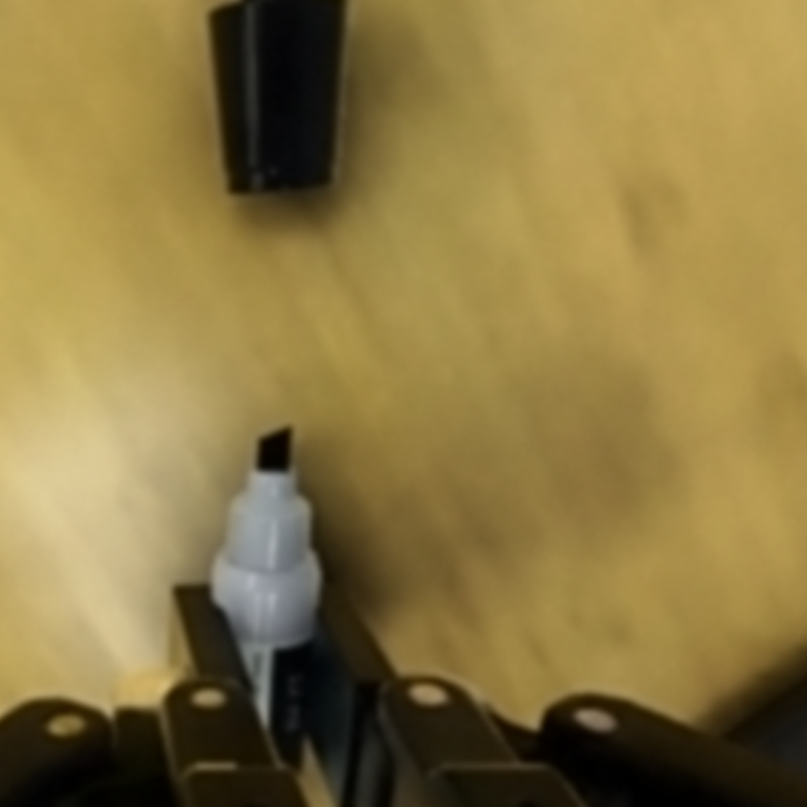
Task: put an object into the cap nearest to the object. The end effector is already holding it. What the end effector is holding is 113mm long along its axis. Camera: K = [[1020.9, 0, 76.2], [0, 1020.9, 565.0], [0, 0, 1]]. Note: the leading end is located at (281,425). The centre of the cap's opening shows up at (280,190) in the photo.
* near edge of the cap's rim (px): (280,192)
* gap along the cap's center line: 32.6 mm
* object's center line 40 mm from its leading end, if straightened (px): (287,667)
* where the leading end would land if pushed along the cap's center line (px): (276,191)
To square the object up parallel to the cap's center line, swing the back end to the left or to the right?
right
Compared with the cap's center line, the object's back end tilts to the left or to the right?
left
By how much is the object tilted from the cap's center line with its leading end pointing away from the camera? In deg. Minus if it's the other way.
-1
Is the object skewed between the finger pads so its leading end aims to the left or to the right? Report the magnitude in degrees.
left, 1 degree
